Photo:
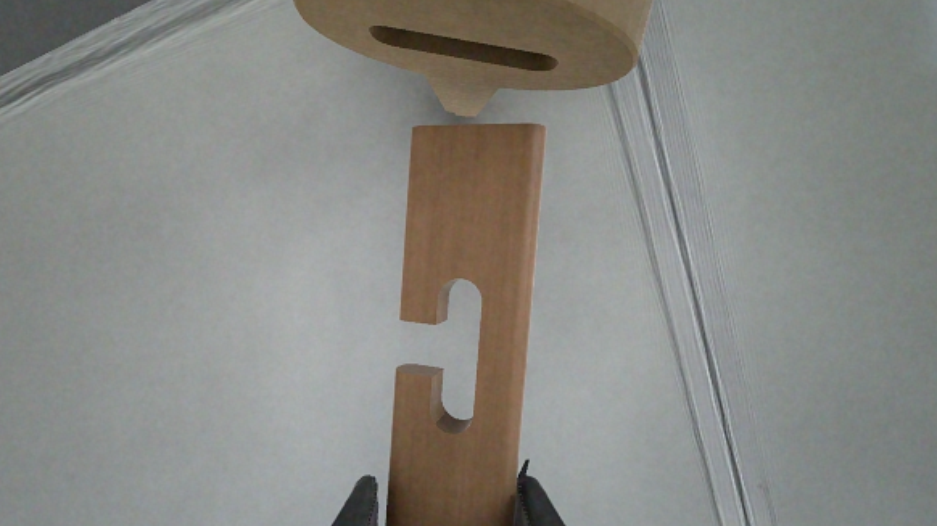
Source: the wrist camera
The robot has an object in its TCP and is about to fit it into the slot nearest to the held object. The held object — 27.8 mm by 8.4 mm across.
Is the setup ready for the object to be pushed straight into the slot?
No. Tilt the object's back end 6 degrees left and 10 degrees away from the camera, pivoting on its leading end. Turn it 16 degrees clockwise, as seen from its back end. Move the object 5.1 mm left and 17.9 mm toward the camera. Then slide it straight in.
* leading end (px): [477, 130]
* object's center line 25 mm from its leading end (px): [468, 251]
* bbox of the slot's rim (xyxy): [369, 26, 558, 71]
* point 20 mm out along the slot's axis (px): [441, 175]
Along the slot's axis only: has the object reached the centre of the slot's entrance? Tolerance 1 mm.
no
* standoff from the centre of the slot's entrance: 9.9 mm
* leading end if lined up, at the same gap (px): [451, 114]
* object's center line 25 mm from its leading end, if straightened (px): [454, 248]
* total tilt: 12 degrees
